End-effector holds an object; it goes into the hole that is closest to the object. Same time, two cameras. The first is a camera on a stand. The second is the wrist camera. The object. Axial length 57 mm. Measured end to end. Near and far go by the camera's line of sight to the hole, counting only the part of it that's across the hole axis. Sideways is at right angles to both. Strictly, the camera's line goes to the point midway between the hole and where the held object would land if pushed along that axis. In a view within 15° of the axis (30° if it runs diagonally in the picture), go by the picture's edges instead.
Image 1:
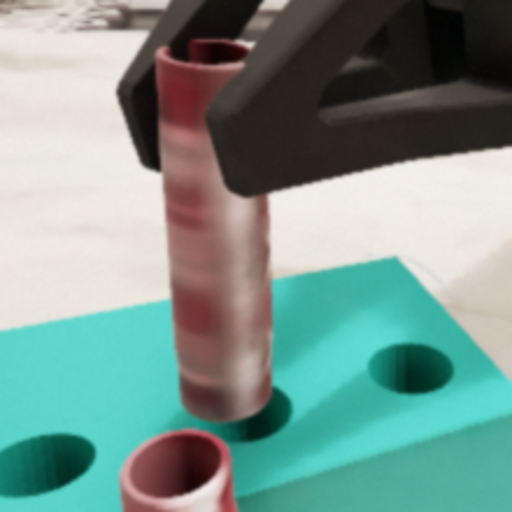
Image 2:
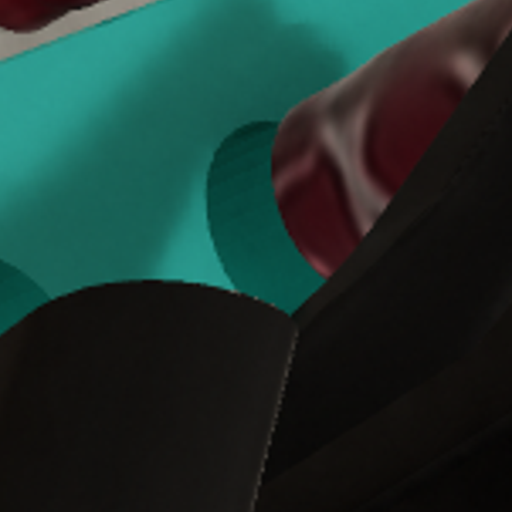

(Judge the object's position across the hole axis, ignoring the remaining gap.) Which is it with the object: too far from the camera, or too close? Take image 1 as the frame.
Too close to the camera, 1.0 mm.

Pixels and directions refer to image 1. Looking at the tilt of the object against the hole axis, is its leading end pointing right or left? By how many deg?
1° left

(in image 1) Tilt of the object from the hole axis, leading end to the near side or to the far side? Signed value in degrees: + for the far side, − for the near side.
+1

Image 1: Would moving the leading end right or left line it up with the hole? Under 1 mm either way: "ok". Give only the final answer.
Right

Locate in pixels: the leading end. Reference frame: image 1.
(226,396)

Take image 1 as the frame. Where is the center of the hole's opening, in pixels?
(244,410)

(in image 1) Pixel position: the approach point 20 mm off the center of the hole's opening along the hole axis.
(237,302)

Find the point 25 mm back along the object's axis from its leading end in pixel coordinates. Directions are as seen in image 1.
(219,257)

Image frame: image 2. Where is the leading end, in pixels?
(344,199)

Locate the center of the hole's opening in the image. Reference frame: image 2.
(292,230)

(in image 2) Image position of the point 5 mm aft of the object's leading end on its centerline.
(384,180)

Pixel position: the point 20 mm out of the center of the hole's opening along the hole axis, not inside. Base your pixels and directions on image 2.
(459,159)

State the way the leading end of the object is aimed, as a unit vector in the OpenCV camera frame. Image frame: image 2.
[-0.58, 0.34, 0.74]

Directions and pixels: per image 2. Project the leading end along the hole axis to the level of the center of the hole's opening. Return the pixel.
(313,212)

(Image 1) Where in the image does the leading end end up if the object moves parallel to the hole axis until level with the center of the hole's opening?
(228,417)

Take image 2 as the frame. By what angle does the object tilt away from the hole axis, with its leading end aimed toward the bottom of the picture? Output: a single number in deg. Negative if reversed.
+1
